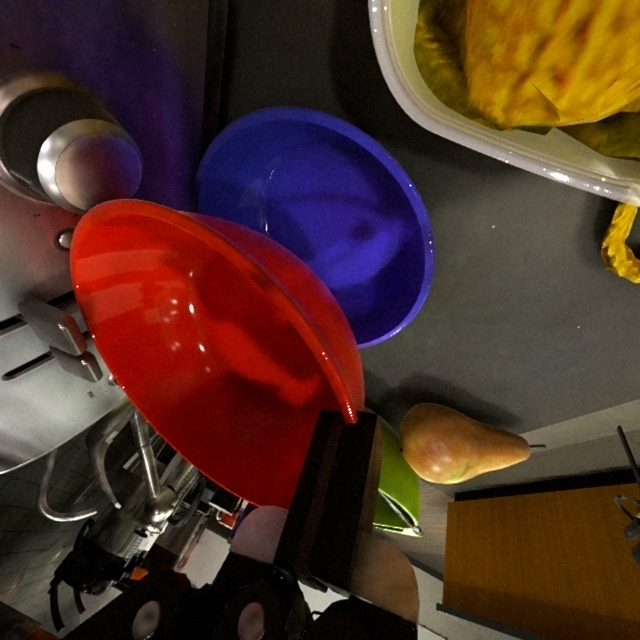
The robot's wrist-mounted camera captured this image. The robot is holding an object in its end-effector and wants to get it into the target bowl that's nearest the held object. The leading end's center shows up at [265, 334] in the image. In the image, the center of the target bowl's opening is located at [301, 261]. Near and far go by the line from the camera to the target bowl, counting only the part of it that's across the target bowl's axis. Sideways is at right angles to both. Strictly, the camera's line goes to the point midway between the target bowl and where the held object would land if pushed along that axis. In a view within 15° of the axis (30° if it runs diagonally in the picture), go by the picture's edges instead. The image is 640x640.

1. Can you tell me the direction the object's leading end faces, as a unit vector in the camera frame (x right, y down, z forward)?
[0.46, -0.45, 0.76]
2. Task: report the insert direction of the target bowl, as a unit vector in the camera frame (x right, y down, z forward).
[0.37, -0.66, 0.66]
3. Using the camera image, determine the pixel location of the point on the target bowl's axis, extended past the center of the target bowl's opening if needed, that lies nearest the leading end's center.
[264, 308]
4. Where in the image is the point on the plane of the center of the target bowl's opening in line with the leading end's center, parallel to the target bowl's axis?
[299, 287]
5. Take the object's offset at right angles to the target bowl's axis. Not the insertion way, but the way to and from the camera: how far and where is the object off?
17.4 mm too far from the camera
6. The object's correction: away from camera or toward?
Toward the camera.
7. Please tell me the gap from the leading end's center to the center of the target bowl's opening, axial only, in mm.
42.3
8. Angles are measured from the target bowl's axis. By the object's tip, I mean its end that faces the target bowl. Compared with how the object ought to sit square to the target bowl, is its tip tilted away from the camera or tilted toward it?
Away from the camera
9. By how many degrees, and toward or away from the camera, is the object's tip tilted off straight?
7.4 degrees, away from the camera.
